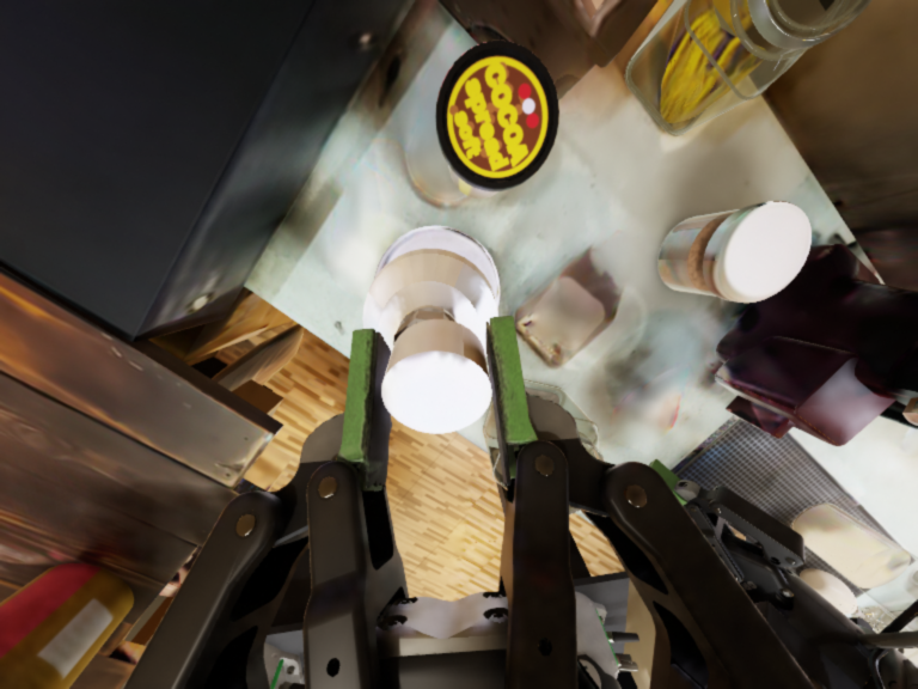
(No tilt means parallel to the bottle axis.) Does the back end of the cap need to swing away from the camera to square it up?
No
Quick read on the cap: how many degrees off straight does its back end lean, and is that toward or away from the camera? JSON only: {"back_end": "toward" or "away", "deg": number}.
{"back_end": "away", "deg": 16}
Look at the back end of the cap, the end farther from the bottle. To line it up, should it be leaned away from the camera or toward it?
Toward it
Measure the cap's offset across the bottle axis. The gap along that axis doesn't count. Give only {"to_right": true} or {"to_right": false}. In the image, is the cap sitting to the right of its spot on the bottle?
{"to_right": true}
